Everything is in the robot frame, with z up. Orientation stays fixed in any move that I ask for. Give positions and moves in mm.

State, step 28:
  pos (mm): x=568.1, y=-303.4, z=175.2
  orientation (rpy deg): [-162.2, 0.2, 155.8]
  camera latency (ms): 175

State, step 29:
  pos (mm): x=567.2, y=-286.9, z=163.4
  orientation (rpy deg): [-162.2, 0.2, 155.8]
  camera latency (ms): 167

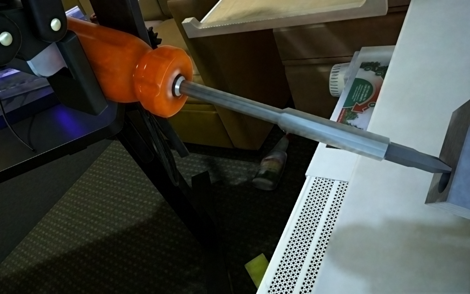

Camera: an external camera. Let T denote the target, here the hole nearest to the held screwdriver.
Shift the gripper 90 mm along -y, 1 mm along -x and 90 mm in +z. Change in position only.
x=-1.0, y=-90.0, z=90.0
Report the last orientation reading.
[-162.2, 0.2, 155.8]
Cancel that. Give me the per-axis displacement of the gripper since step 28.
x=-0.9, y=16.5, z=-11.8
